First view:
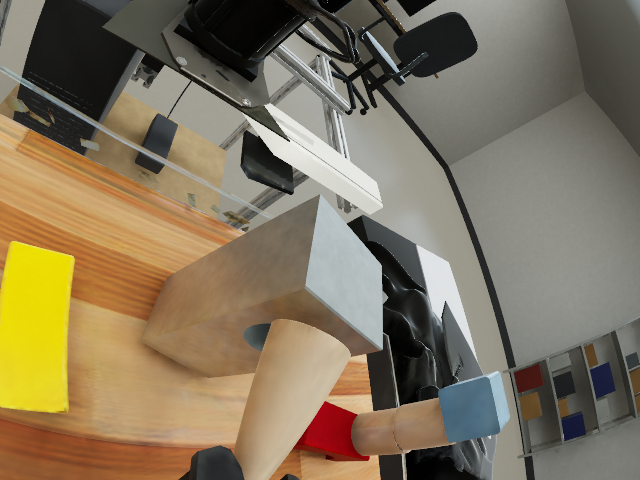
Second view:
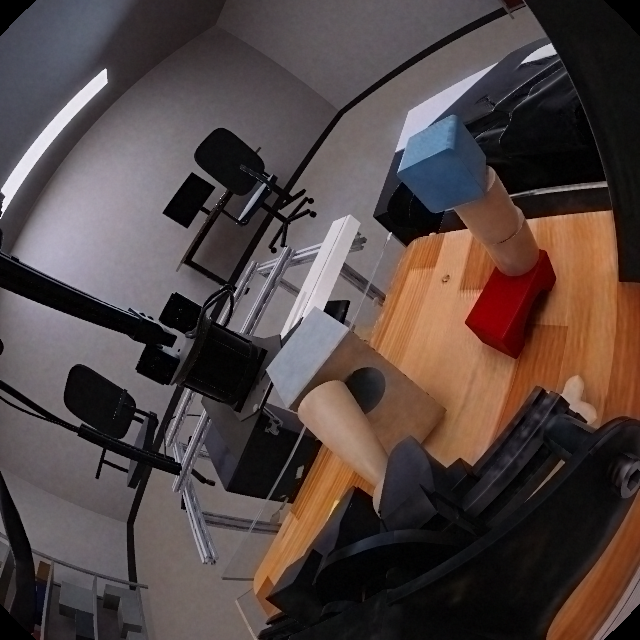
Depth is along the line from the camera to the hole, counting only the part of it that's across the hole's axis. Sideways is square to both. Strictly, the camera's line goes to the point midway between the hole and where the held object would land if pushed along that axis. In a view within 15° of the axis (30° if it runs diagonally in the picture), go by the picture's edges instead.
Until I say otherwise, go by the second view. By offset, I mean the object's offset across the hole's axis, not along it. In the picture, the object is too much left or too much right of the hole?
Too much left

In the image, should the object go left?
No

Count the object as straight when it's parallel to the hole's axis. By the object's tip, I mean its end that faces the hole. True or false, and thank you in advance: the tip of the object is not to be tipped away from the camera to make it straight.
False

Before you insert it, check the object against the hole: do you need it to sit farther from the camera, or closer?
Farther

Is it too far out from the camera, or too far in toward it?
Too far in toward the camera, 19.1 mm.
